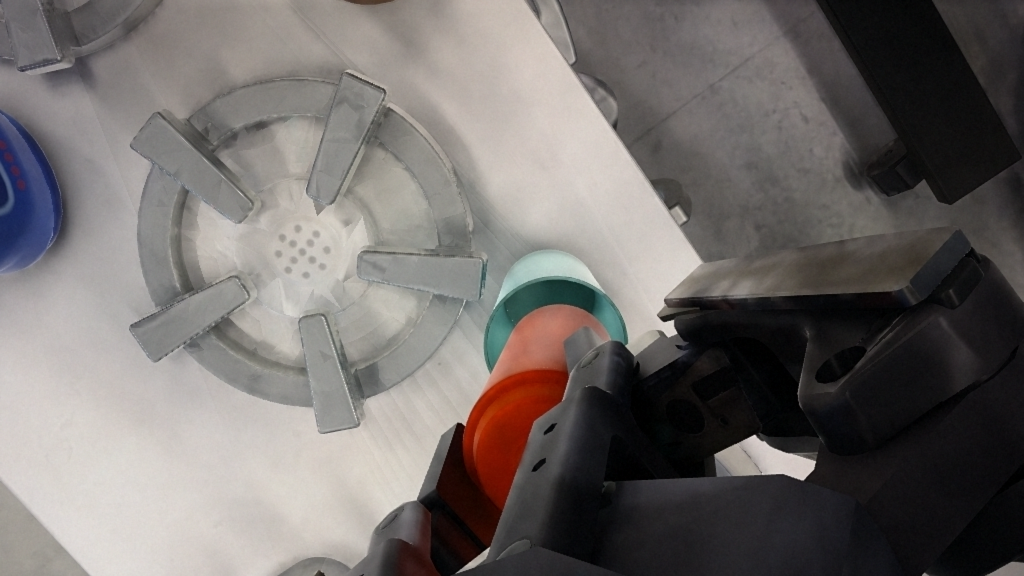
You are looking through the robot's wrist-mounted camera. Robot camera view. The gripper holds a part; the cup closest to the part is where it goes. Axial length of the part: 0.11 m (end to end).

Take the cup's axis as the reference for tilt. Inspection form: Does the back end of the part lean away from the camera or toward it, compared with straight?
The back end leans 6° toward the camera.

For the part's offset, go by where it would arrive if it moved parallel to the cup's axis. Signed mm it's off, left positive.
-0.8 mm

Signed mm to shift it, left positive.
0.8 mm

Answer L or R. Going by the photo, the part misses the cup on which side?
R

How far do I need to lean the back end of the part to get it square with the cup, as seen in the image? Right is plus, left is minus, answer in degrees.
4°

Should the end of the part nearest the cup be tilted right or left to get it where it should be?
left

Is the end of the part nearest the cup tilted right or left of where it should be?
right
